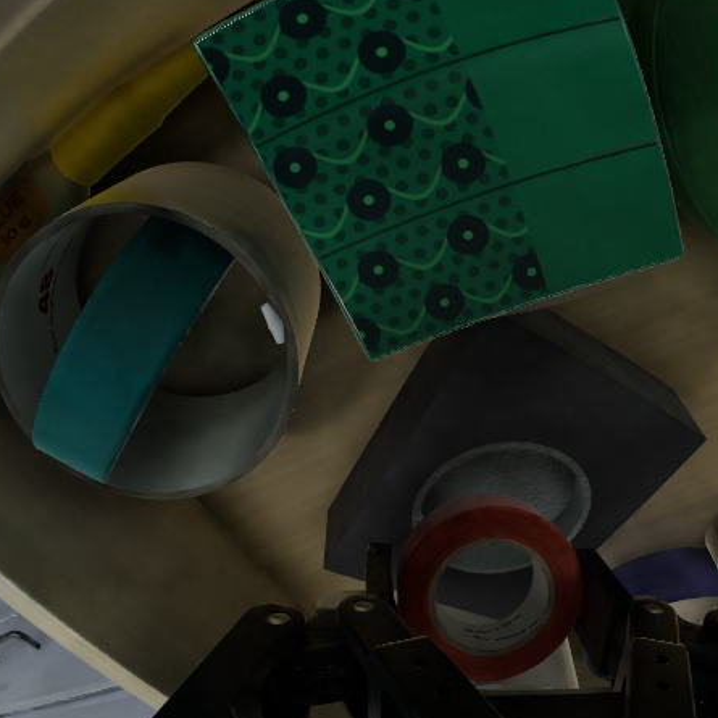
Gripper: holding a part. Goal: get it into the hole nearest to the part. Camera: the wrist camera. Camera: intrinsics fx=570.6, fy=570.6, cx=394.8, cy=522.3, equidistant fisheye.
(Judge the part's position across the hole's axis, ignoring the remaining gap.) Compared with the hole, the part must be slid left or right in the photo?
Right
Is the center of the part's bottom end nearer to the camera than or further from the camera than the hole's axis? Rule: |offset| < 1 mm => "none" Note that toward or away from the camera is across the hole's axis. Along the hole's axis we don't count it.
further
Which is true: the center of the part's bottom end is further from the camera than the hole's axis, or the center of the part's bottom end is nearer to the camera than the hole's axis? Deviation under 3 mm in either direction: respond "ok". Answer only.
further
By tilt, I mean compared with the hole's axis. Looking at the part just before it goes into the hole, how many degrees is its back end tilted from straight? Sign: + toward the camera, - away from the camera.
+30°
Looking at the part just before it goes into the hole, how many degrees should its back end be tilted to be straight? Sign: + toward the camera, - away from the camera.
-30°
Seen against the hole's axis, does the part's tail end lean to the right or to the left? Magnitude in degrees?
6° right
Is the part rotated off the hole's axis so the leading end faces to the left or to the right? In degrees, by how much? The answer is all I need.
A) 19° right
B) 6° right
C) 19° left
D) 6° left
D
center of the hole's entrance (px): [503, 514]
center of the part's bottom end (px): [482, 577]
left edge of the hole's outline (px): [420, 531]
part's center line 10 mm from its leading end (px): [487, 588]
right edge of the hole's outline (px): [584, 498]
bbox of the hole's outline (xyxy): [419, 448, 583, 568]
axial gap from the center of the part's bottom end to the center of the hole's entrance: 19 mm
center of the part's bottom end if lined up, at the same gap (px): [512, 558]
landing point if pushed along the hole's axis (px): [475, 533]
